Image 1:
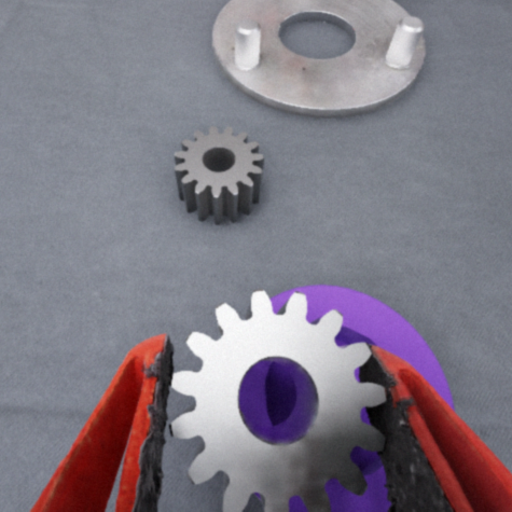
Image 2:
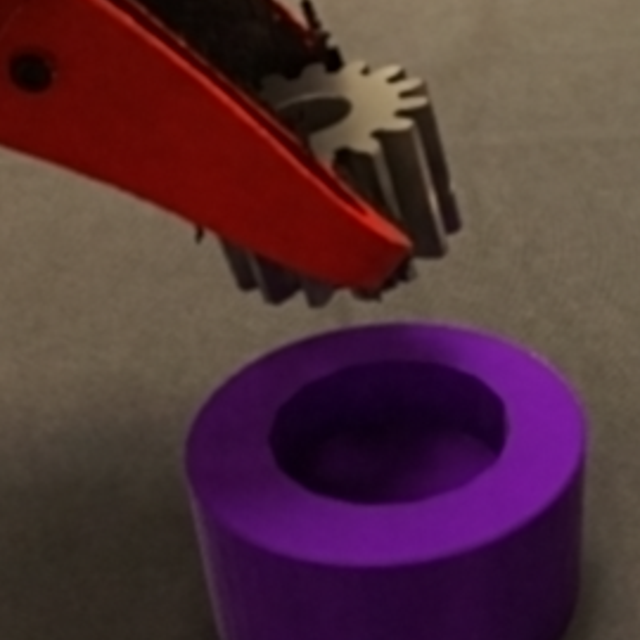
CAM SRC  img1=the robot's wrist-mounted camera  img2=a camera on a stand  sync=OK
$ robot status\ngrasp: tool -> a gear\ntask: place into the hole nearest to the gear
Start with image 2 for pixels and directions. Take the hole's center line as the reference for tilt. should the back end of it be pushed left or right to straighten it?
right
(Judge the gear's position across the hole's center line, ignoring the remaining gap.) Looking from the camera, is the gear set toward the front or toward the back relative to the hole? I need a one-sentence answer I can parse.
It is set toward the back.
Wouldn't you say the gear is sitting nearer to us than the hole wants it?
No
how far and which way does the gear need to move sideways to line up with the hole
5.1 mm right
